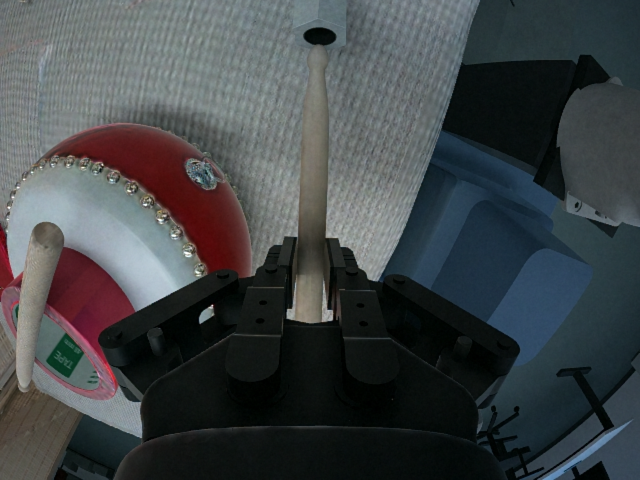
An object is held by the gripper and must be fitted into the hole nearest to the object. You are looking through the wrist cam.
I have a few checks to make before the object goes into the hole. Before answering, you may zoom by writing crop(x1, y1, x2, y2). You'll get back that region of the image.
crop(250, 20, 360, 130)
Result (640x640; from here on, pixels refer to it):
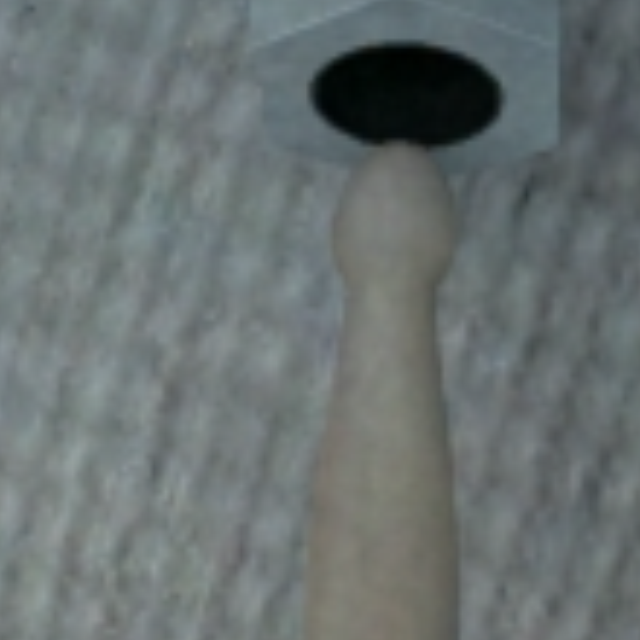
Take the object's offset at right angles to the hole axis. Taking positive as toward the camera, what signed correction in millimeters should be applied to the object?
+3.3 mm
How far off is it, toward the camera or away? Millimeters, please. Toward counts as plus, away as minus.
-3.3 mm
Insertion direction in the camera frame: [0.05, -1.00, -0.02]
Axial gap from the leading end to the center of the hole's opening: 5.2 mm
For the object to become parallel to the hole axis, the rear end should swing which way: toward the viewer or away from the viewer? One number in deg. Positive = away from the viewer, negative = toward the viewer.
-1.2
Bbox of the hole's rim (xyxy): [316, 46, 496, 146]
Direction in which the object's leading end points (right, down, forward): [0.03, -1.00, -0.05]
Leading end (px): [400, 150]
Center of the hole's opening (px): [406, 98]
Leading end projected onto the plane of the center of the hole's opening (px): [403, 114]
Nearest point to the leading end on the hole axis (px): [404, 134]
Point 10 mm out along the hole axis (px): [402, 168]
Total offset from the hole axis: 3.3 mm
